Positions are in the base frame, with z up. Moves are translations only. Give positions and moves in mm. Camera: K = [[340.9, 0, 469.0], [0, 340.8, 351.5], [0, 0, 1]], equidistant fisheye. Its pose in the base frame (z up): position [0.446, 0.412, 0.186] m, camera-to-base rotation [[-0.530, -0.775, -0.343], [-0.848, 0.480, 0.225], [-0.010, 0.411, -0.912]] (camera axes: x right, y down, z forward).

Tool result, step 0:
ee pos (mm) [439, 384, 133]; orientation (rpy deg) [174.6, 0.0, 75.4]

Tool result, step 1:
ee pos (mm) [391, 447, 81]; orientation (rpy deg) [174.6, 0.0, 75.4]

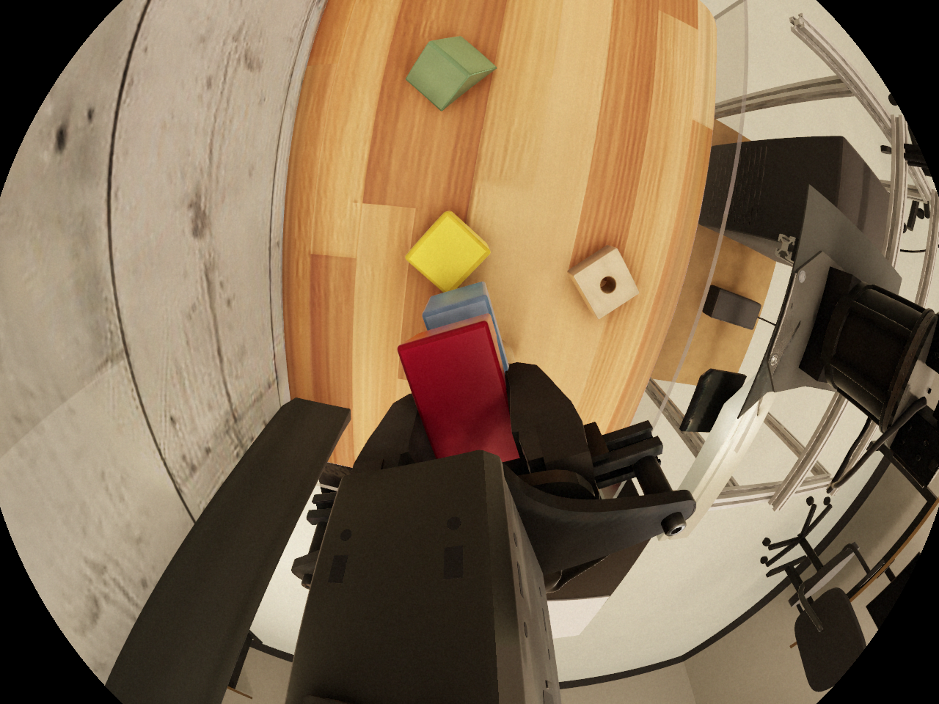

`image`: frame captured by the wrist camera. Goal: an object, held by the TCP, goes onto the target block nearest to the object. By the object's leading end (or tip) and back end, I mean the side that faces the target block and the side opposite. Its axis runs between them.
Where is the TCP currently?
[391, 447, 81]
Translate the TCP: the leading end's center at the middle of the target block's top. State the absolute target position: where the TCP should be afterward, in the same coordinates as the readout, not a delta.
[395, 445, 69]
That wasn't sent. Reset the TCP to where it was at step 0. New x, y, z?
[439, 384, 133]
